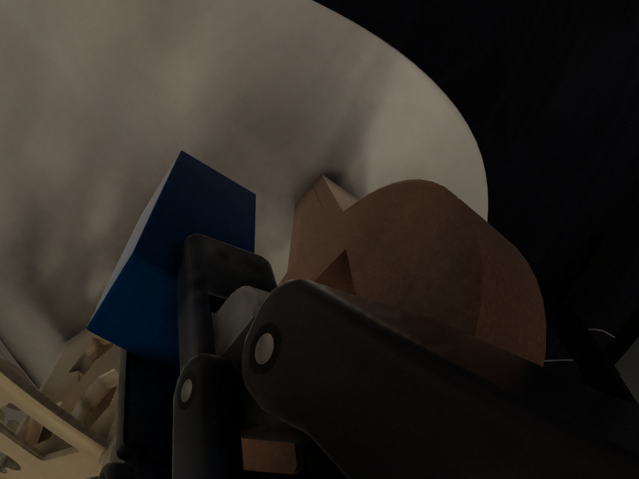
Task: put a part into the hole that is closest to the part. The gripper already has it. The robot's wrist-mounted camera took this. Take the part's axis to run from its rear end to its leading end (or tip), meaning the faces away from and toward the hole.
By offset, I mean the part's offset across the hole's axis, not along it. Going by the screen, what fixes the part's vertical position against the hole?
Bring it lower

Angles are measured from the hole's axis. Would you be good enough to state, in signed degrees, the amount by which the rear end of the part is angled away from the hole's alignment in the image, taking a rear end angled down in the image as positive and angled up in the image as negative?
+3°

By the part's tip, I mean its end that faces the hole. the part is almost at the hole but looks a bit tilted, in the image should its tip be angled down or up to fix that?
its tip should be angled down.
